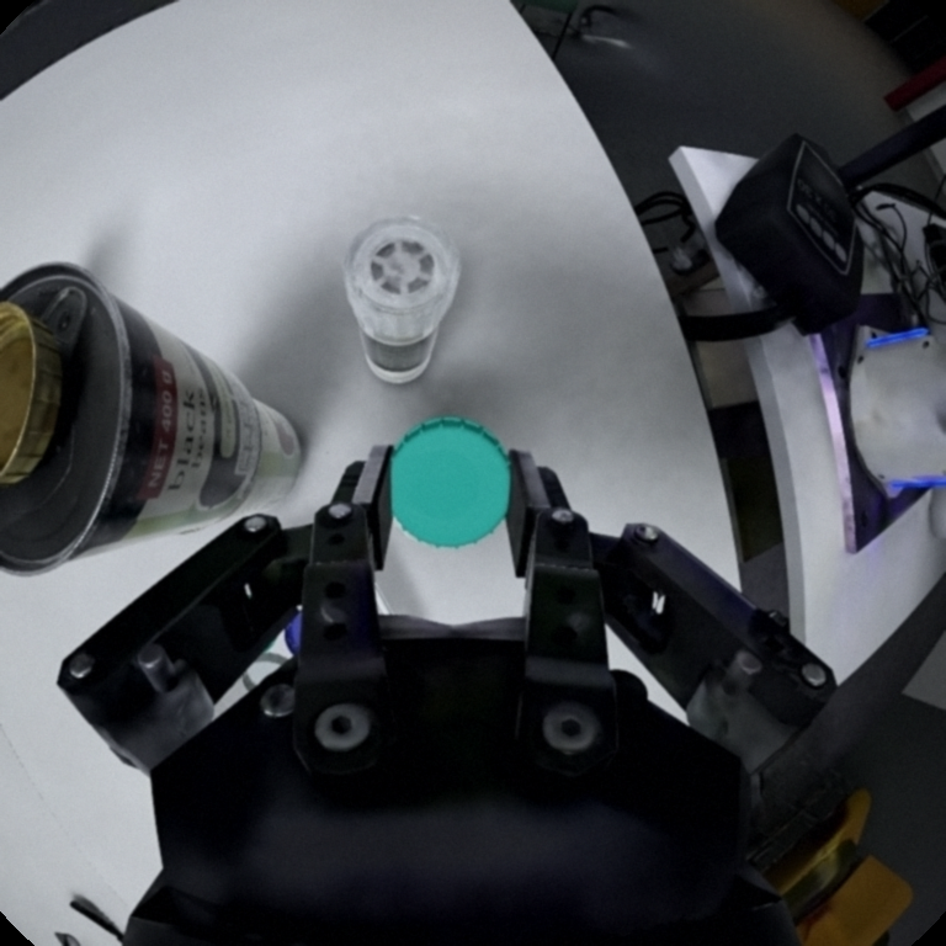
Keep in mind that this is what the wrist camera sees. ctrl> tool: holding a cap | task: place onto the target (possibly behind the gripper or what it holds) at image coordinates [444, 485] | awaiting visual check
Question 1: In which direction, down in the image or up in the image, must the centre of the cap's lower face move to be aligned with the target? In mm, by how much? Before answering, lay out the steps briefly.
Leading end at [449, 479], target at [444, 485]
Gap along the axis ≈ 19.0 mm
Pushed straight on, it lands at [443, 479]
Its miss has a component of 6.7 px up in the image
Scale that way ≈ 2.75 px/mm
Offset = 6.7 / 2.75 = 2.4 mm
So: Down, 2.4 mm
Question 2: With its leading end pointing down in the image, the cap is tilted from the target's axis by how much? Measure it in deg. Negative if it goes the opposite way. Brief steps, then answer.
Leading end at [449, 479]
10 mm back along its center line: [449, 489]
If it were straight, that would be at [453, 479]
The difference has a component of 9.5 px down in the image
At about 3.33 px/mm, that's 9.5 / 3.33 = 2.9 mm
Its back end leans asin(2.9 / 10) = 17° that way, so its leading end points up in the image
So: -17
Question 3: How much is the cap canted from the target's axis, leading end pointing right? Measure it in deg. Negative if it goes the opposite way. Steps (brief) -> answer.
Leading end at [449, 479]
10 mm back along its center line: [449, 489]
If it were straight, that would be at [453, 479]
The difference has a component of 3.6 px left
At about 3.31 px/mm, that's 3.6 / 3.31 = 1.1 mm
Its back end leans asin(1.1 / 10) = 6° that way, so its leading end points right
So: +6
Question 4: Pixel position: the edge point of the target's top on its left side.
[379, 486]
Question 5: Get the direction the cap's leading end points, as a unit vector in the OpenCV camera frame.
[-0.05, -0.27, 0.96]
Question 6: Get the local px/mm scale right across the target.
2.7
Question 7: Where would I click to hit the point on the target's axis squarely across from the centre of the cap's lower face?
[450, 487]
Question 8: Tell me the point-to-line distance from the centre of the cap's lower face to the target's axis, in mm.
2.5 mm
